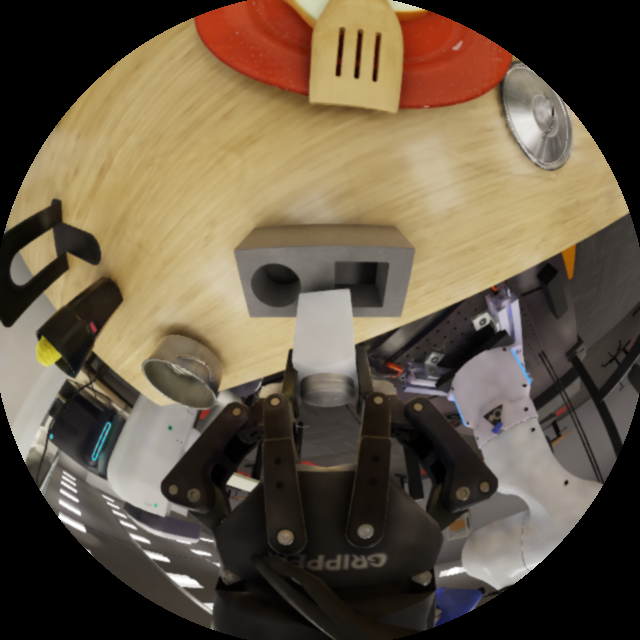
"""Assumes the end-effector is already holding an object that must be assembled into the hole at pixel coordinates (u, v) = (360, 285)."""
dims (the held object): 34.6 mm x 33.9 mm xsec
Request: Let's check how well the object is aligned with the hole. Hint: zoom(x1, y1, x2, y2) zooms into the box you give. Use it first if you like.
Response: zoom(230, 210, 470, 450)
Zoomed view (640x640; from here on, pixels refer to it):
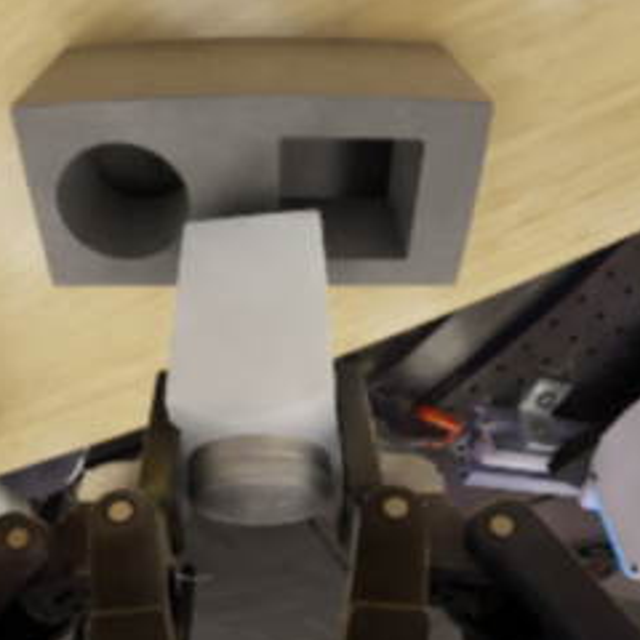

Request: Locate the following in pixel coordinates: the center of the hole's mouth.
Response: (348, 202)

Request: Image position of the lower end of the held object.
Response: (260, 261)

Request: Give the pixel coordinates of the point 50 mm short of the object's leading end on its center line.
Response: (259, 433)

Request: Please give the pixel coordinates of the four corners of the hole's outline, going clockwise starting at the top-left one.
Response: (279, 137), (425, 140), (406, 260), (277, 259)

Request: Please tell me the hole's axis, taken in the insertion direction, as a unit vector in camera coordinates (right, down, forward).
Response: [0.03, -0.64, 0.77]

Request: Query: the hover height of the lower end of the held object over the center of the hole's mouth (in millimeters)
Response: 9 mm

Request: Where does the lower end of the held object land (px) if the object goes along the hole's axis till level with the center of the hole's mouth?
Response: (260, 240)

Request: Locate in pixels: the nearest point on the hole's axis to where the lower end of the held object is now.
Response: (352, 221)

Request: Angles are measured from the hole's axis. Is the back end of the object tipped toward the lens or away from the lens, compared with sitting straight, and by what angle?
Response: Away from the lens, 11°

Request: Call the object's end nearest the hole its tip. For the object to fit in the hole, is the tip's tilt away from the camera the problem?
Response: No

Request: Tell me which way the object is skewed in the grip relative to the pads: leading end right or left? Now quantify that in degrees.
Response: right, 1°

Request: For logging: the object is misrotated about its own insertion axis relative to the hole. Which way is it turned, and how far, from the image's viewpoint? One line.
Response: counterclockwise 8 degrees

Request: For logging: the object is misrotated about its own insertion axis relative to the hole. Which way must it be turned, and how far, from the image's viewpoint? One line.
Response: clockwise 8 degrees

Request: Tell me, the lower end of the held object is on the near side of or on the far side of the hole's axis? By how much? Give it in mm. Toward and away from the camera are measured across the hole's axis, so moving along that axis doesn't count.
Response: far side, 10 mm

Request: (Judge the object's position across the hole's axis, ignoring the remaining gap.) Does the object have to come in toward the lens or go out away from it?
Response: in

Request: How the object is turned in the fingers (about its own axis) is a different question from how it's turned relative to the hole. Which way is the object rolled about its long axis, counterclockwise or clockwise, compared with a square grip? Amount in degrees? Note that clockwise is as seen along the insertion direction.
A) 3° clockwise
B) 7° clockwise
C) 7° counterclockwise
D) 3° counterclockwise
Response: C

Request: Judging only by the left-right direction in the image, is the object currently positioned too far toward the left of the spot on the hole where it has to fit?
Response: Yes

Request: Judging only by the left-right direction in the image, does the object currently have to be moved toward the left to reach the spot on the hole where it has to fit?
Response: No

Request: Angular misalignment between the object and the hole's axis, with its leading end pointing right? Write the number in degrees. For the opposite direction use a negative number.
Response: 1
